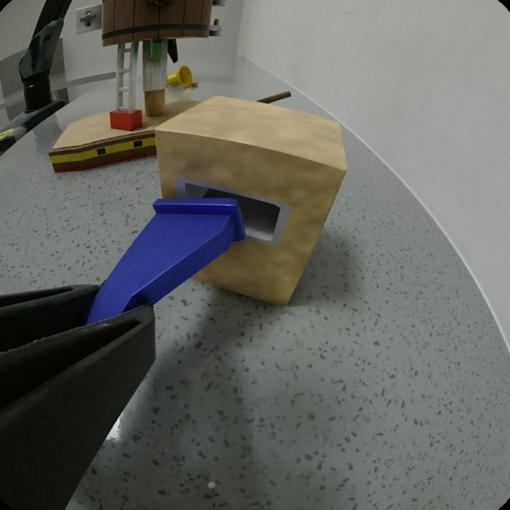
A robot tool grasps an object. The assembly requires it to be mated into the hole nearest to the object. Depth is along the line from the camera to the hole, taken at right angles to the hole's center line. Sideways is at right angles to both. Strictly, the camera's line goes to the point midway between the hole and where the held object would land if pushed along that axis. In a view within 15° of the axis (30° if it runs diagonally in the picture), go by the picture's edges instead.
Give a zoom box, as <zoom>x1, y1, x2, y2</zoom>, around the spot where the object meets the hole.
<zoom>110, 130, 370, 390</zoom>
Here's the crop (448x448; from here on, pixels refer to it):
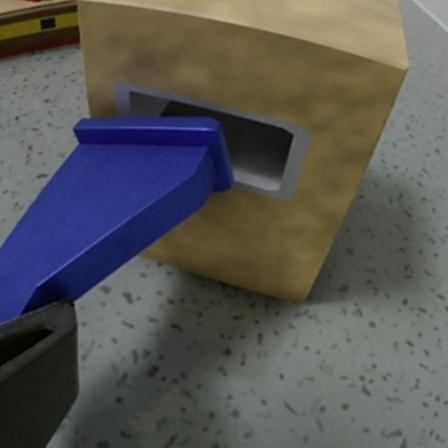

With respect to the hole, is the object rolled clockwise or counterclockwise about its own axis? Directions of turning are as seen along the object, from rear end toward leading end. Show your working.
Across its leading end, its midline runs from [93, 146] to [229, 150]
Matched to the hole, that would run from [88, 130] to [230, 168]
So it's rolled about 16° counterclockwise
=> counterclockwise

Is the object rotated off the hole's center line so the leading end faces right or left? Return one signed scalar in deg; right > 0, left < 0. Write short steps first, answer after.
Leading end at [155, 147]
30 mm back along its center line: [84, 261]
If it were straight, that would be at [86, 259]
The difference has a component of 0.6 px left
At about 5.95 px/mm, that's 0.6 / 5.95 = 0.1 mm
Its rear end leans asin(0.1 / 30) = 0° that way
=> 0

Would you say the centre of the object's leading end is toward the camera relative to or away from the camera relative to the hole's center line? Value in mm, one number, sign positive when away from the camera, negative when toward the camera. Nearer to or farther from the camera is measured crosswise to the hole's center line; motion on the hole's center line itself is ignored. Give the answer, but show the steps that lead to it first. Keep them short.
Leading end at [155, 147], hole at [205, 142]
Gap along the axis ≈ 2.3 mm
Pushed straight in, it lands at [160, 141]
Its miss has a component of 22.4 px away from the camera
Scale that way ≈ 3.49 px/mm
Offset = 22.4 / 3.49 = 6.4 mm
=> 6.4

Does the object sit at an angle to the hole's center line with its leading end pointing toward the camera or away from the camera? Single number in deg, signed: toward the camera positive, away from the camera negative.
1

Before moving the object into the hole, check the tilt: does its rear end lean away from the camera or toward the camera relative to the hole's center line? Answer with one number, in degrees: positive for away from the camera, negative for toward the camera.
1

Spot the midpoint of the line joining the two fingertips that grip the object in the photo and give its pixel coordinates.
[15, 316]

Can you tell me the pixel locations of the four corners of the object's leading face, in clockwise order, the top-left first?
[80, 117], [222, 116], [236, 181], [105, 172]

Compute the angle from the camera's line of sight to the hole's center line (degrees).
42°

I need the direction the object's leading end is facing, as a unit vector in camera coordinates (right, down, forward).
[0.26, -0.72, 0.64]

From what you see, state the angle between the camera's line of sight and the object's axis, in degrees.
48°
